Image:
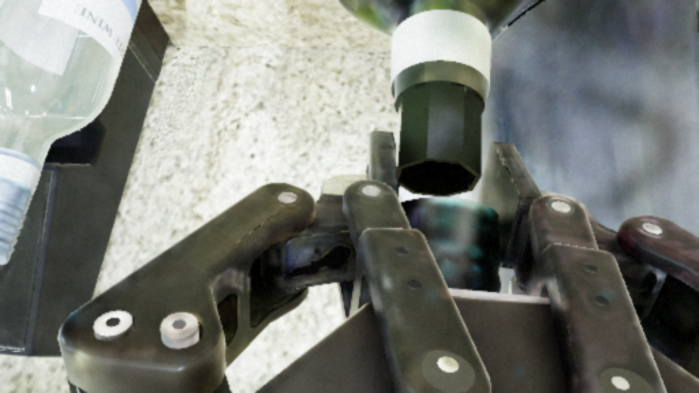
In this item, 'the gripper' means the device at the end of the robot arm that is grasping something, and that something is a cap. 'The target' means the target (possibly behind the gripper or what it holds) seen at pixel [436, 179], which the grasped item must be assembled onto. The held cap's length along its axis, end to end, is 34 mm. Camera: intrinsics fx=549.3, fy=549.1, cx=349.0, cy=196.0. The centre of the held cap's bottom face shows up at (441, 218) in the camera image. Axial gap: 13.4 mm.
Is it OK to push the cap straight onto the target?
Not yet. Shift the cap 1.8 mm left and 2.3 mm to the far side. Then push it straight on.
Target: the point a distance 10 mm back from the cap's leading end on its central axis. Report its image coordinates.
(440, 253)
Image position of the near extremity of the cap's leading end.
(442, 196)
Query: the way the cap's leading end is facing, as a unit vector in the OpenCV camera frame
[0.08, -0.92, 0.39]
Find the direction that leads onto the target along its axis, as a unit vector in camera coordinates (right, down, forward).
[0.10, -0.91, 0.41]
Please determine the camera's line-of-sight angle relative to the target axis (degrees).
63.6°
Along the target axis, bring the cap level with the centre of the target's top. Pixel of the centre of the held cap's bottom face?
(442, 175)
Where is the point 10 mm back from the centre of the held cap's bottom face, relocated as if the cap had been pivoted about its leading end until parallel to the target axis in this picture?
(440, 253)
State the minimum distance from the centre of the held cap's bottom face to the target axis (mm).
2.9 mm
